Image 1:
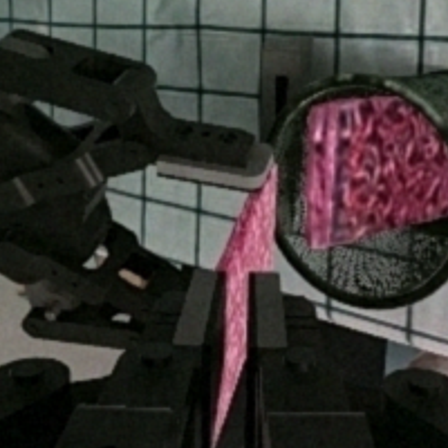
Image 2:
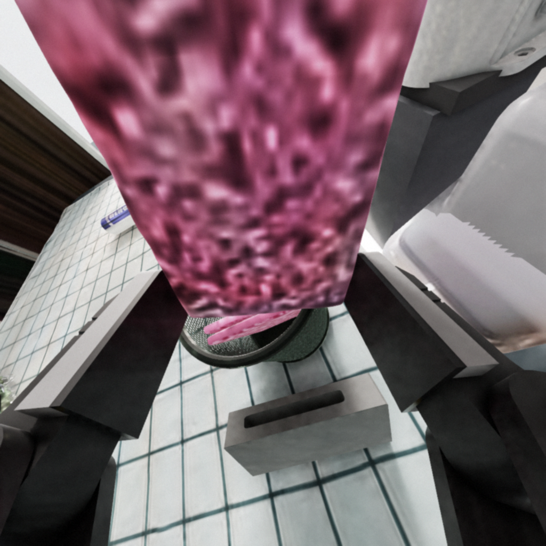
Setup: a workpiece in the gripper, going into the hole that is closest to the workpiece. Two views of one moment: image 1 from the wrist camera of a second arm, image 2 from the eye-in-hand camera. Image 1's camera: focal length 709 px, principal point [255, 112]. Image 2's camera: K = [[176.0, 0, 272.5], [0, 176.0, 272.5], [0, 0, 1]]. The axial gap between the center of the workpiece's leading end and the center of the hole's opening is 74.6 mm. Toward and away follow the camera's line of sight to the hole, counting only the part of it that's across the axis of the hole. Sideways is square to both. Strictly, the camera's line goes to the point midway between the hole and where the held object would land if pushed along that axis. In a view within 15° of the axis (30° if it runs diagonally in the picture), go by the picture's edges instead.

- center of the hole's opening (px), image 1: [279, 137]
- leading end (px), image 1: [269, 221]
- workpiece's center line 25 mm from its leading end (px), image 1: [252, 263]
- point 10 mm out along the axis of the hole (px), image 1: [279, 143]
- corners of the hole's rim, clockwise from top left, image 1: [274, 74], [288, 75], [285, 196], [271, 196]
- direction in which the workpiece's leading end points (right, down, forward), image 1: [0.25, -0.47, 0.84]
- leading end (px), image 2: [267, 310]
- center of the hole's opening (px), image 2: [292, 409]
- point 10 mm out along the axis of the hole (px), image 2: [287, 399]
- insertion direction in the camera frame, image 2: [0.33, 0.85, 0.42]
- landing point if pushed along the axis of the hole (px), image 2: [313, 409]
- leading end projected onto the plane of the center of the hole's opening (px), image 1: [273, 160]

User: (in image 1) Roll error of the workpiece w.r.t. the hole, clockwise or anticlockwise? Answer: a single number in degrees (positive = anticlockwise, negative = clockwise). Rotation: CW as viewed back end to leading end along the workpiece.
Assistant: -3

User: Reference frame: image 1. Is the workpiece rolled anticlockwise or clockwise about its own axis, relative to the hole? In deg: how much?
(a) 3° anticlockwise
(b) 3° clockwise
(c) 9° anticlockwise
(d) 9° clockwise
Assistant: b

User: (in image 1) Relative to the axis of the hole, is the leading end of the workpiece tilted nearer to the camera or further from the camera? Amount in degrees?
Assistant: nearer, 15°

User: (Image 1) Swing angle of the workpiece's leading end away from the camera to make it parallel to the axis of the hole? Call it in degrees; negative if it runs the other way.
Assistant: 15

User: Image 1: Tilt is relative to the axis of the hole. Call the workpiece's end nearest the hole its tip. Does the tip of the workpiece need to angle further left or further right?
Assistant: Further left

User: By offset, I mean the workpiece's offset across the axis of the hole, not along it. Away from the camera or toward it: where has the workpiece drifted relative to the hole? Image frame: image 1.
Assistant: Away from it

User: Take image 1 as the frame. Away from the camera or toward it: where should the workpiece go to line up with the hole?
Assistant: Toward it

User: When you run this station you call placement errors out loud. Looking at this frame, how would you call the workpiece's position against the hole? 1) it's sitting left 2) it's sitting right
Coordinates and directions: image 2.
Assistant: 2

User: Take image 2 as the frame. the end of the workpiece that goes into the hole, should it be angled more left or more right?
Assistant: right

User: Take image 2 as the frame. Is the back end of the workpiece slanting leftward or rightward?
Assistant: It slants rightward.

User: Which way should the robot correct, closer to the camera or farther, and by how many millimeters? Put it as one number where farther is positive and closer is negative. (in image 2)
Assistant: +6 mm

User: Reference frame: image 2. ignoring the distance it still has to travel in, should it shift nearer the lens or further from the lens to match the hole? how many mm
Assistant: further from the lens, 6 mm
